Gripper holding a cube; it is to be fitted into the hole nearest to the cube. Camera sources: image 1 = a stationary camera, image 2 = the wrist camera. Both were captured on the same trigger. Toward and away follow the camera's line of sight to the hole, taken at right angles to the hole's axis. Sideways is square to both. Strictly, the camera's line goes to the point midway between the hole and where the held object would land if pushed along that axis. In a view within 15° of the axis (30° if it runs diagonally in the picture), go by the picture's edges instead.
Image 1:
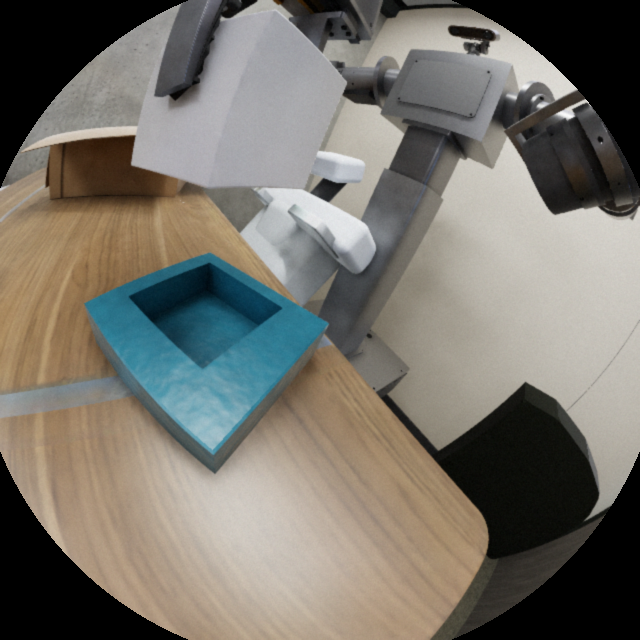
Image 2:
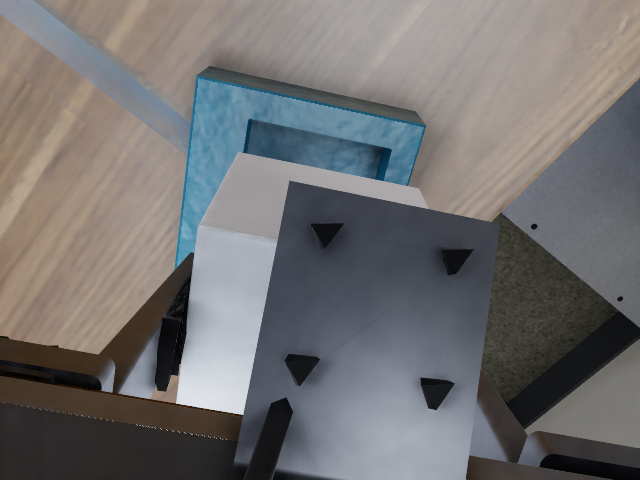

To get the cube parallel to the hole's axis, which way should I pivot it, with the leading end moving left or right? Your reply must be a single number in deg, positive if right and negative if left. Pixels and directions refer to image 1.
0
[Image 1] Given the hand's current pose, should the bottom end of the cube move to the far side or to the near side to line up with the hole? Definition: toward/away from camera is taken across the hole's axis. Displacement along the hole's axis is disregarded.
near side
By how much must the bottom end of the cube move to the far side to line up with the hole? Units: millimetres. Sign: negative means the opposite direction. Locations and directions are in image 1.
-8
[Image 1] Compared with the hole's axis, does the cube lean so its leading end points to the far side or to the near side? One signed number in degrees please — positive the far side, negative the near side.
0
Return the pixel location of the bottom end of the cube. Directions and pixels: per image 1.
[217, 172]
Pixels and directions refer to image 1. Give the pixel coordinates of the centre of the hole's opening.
[205, 301]
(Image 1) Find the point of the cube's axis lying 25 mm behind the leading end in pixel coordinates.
[231, 123]
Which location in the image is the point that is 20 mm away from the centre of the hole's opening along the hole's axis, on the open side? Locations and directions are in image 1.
[208, 272]
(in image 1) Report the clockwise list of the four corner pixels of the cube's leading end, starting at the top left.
[130, 165], [222, 164], [304, 190], [208, 189]
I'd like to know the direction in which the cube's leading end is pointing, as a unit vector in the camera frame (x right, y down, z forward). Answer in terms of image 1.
[-0.34, 0.75, 0.57]
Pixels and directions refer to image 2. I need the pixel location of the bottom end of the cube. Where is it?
[311, 251]
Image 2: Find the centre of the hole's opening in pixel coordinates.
[306, 201]
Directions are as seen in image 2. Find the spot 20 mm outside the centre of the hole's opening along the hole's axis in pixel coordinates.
[305, 216]
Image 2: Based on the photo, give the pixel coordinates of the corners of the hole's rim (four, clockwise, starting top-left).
[248, 118], [392, 149], [357, 274], [227, 249]
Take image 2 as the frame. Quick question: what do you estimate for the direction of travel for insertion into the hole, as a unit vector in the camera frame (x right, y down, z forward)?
[0.00, -0.42, 0.91]
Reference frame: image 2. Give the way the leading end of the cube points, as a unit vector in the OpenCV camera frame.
[0.01, -0.42, 0.91]
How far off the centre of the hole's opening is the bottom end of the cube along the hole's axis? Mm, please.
73 mm
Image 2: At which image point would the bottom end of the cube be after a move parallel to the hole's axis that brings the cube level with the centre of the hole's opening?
[314, 186]
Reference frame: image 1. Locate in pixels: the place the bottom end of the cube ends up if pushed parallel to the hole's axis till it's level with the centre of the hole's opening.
[198, 293]
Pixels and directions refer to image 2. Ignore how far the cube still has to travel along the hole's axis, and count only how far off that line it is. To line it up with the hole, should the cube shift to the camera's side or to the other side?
the other side
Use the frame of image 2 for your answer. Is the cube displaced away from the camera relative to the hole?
No
